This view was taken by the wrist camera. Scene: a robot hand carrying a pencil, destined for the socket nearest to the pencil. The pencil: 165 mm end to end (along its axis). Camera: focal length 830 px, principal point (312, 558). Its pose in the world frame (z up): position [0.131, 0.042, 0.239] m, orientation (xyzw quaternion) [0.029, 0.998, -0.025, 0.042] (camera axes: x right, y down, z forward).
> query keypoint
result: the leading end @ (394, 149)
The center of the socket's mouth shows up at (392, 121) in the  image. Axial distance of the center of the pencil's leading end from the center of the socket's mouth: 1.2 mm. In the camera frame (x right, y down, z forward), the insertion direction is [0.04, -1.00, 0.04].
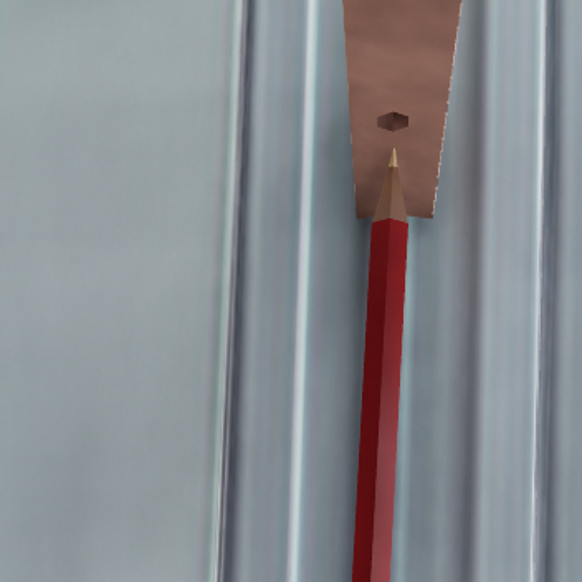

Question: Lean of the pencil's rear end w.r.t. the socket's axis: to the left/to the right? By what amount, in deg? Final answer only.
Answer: Left, 1.1 degrees

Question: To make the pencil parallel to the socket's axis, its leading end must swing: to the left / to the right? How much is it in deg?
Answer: Left, 1.1 degrees

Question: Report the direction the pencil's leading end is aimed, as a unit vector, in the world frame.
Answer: [-0.11, -0.99, -0.01]

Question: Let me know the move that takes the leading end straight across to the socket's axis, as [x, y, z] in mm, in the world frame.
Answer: [0.3, 0.0, 7.4]

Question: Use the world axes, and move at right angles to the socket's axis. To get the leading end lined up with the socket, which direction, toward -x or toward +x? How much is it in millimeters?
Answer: +x, 0.3 mm

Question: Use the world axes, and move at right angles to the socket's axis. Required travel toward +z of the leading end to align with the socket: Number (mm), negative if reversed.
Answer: 7.4

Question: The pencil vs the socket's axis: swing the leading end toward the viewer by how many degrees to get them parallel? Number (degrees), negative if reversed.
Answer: 0.7

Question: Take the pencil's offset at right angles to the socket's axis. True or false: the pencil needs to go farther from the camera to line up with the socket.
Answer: False

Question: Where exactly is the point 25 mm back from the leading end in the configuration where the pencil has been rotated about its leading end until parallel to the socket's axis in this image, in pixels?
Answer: (389, 273)

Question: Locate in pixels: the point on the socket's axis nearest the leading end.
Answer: (392, 128)

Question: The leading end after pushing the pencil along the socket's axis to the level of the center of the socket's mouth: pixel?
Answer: (394, 143)
